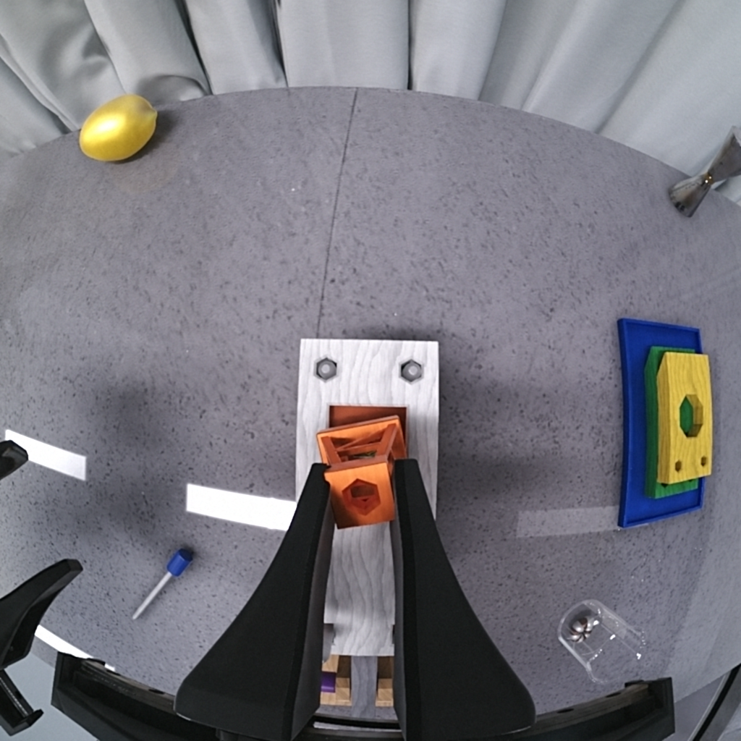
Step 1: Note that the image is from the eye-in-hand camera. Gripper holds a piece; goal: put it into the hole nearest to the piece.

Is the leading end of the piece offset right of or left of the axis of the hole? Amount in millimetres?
0 mm

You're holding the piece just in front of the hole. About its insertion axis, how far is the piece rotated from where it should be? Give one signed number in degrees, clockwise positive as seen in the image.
-12.5°

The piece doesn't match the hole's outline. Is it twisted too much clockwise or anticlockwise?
anticlockwise
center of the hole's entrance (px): (367, 445)
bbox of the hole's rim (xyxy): [325, 403, 408, 485]

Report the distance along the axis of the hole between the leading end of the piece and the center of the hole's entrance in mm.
Can't tell exactly from nearly end-on: probably 0 to 10 mm. A side view would help.

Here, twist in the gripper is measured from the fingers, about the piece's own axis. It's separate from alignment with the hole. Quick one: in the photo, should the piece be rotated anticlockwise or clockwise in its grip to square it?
It should be rotated clockwise in its grip.

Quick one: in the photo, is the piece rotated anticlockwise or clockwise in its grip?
It's rotated anticlockwise in its grip.
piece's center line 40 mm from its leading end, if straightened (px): (364, 477)
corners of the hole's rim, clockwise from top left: (327, 403), (408, 405), (406, 485), (325, 483)
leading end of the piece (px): (366, 461)
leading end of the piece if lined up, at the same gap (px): (367, 446)
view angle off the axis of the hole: 3.6°
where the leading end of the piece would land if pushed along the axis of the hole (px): (366, 459)

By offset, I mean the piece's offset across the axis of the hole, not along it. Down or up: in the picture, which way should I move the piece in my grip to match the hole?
up

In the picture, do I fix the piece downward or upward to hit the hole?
Fix it upward in the picture.

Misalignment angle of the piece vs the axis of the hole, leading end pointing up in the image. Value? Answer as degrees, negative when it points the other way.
7.7

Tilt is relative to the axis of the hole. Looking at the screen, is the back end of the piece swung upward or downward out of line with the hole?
downward
